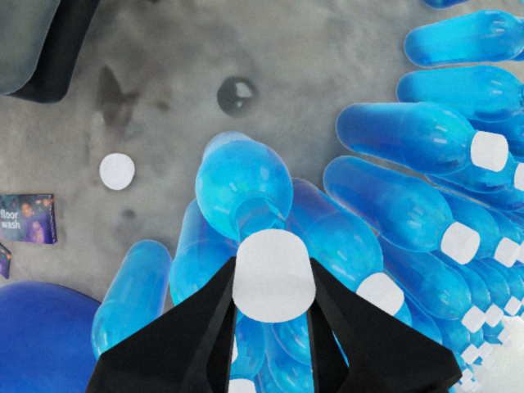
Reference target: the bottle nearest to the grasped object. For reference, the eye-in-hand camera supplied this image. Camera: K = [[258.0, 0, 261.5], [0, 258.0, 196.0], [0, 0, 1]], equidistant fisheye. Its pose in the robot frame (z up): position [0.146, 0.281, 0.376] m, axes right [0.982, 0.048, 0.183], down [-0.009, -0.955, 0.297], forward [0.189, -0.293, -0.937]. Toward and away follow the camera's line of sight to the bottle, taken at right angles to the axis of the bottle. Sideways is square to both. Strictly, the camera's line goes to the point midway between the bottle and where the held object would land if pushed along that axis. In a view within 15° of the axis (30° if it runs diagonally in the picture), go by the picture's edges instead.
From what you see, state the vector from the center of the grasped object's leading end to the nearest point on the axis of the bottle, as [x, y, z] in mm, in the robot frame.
[-0.2, 2.4, 0.0]
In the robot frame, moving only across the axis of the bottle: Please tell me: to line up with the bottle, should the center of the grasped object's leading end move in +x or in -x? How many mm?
-x, 0.2 mm
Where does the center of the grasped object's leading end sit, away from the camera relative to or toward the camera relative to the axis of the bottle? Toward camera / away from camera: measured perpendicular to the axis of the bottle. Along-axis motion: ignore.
away
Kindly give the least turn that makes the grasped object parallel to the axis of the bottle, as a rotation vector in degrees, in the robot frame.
[-9, 10, 0]
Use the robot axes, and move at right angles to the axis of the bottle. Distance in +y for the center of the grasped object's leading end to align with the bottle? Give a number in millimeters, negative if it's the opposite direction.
2.4
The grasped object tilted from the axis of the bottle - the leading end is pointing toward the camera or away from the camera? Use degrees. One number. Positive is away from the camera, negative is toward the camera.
-5
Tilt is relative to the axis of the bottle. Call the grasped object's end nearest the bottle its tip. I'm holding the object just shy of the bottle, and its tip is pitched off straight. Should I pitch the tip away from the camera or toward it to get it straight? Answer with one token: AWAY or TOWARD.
AWAY
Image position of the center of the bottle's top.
(264, 235)
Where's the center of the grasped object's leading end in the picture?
(272, 258)
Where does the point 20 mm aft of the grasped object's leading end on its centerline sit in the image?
(274, 292)
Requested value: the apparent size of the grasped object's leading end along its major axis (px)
71 px
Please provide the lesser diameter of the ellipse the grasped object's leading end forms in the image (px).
54 px
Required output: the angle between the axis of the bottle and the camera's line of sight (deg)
28°
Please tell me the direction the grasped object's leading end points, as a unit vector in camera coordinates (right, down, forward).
[0.00, -0.44, 0.90]
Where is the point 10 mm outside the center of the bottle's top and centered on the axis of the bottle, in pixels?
(268, 244)
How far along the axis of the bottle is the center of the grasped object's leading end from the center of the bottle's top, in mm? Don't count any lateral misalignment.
18.4 mm
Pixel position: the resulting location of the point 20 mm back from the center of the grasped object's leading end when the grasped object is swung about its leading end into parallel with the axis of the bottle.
(284, 285)
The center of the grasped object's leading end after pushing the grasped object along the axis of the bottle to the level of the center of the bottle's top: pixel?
(264, 239)
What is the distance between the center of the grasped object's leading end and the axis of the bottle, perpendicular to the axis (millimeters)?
2.4 mm
